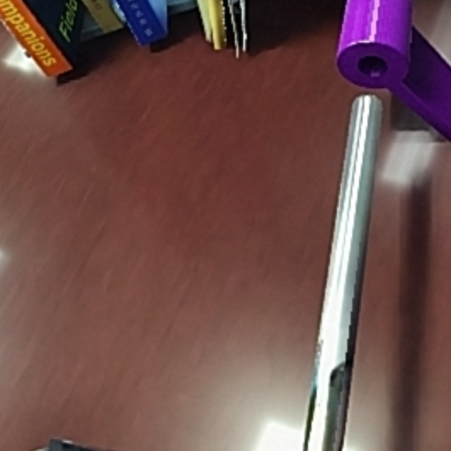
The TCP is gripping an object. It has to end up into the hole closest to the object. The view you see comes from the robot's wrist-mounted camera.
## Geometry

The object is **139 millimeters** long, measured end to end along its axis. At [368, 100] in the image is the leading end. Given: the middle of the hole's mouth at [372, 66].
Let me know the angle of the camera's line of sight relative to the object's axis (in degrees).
51 deg
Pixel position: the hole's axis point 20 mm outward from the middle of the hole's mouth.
[366, 111]
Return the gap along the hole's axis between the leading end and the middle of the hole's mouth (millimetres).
18.6 mm
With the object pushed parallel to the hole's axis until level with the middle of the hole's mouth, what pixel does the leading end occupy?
[373, 59]
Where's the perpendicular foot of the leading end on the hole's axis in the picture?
[367, 107]
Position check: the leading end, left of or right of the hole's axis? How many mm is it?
0.0 mm
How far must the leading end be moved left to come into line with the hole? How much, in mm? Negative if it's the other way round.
0.0
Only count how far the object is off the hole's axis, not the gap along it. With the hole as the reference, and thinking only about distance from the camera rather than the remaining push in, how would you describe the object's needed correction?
Further from the camera
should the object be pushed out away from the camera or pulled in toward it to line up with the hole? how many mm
pushed out away from the camera, 4.0 mm
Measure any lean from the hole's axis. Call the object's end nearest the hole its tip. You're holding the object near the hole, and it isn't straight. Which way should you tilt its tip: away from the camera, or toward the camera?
toward
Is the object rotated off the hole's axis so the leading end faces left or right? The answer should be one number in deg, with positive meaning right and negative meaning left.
0
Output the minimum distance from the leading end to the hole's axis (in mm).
4.0 mm
